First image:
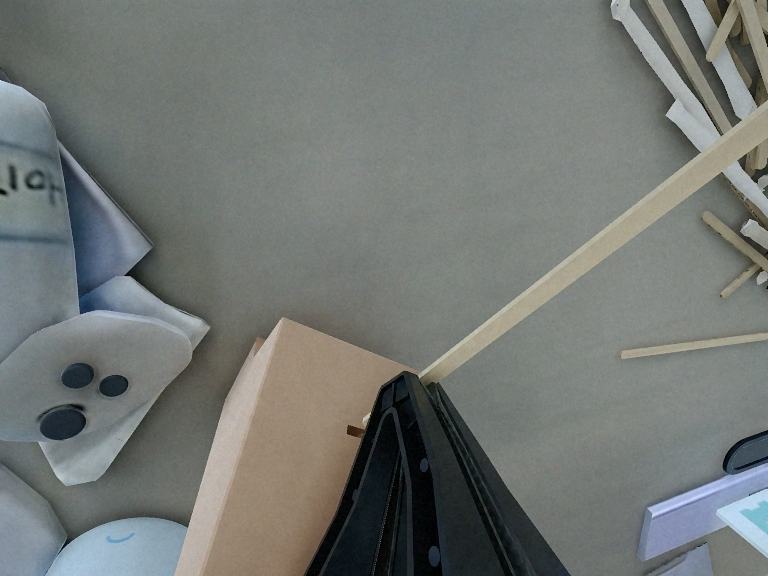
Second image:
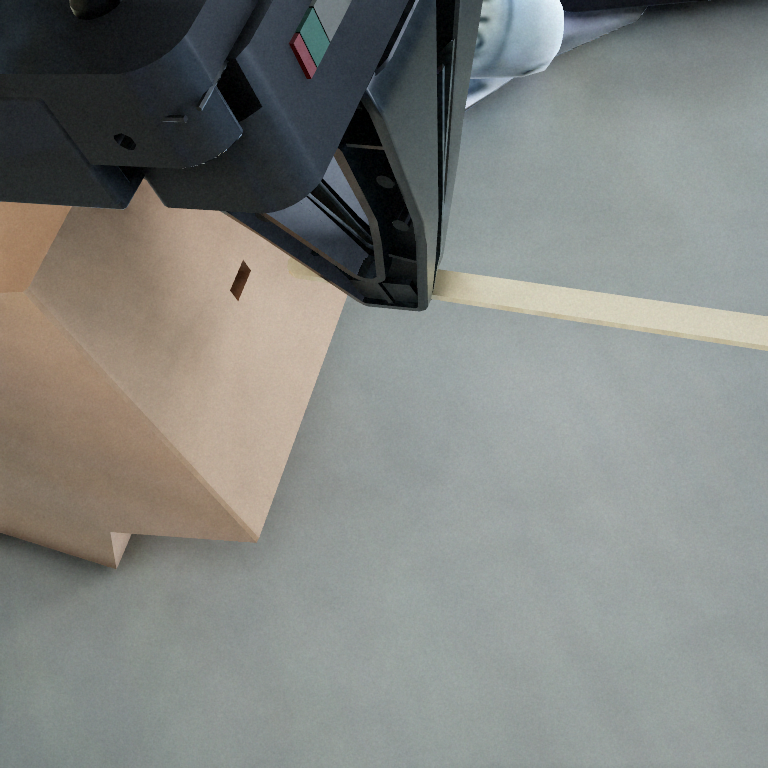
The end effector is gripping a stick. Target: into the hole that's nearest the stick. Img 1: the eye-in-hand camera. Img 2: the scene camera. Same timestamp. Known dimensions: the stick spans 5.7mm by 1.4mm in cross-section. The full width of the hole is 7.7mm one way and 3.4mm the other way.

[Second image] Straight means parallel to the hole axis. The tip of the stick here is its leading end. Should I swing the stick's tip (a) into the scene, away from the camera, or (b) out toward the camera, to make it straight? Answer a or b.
a
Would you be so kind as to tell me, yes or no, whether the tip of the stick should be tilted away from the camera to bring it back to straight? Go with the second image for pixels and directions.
Yes
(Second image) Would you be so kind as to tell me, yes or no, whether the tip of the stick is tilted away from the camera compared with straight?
No
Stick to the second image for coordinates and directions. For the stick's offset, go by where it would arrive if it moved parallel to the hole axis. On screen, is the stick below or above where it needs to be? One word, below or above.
above
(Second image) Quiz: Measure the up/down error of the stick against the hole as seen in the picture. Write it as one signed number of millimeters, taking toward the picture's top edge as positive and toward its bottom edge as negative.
+3.0 mm
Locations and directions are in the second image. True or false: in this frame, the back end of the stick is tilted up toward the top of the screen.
False
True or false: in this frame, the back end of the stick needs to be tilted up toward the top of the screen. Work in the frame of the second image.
True
